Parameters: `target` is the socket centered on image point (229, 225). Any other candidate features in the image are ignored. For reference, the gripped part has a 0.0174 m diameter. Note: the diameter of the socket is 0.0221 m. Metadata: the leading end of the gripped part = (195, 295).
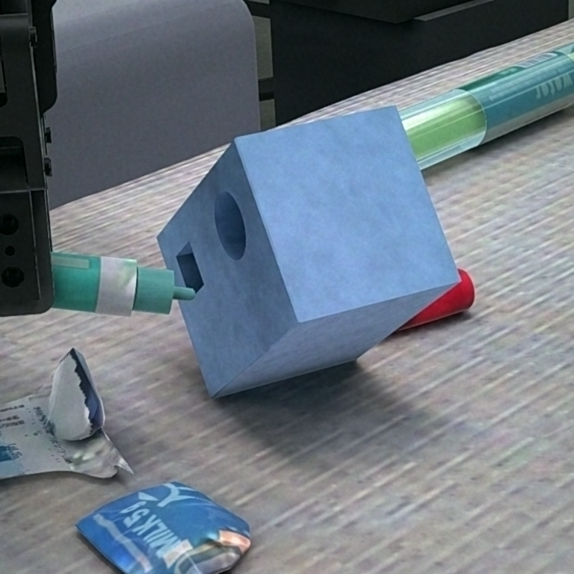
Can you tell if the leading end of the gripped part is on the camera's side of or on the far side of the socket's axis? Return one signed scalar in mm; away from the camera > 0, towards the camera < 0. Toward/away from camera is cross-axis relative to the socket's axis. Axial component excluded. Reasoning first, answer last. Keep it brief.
Leading end at (195, 295), socket at (229, 225)
Gap along the axis ≈ 18.0 mm
Pushed straight in, it lands at (248, 282)
Its miss has a component of 5.2 px towards the camera
Scale that way ≈ 1.28 px/mm
Offset = 5.2 / 1.28 = 4.1 mm
=> -4.1
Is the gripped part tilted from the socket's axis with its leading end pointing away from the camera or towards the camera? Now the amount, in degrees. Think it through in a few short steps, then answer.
If it were straight, the gripped part would be seen about 69° from end-on
It's seen about 82° from end-on
Its tail end leans 82 - 69 = 13° away from the camera, so its leading end points towards the camera
=> 13° towards
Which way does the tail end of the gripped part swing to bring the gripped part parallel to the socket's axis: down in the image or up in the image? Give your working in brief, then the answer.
Leading end at (195, 295)
30 mm back along its center line: (97, 284)
If it were straight, that would be at (104, 317)
The difference has a component of 33.5 px up in the image
At about 3.35 px/mm, that's 33.5 / 3.35 = 10.0 mm
Its tail end leans asin(10.0 / 30) = 19° that way, so its leading end points down in the image
=> down
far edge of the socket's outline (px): (216, 229)
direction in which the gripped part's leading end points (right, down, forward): [0.98, 0.11, 0.19]
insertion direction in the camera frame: [0.88, -0.22, 0.41]
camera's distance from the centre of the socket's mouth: 54.1 cm
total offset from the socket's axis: 18.9 mm
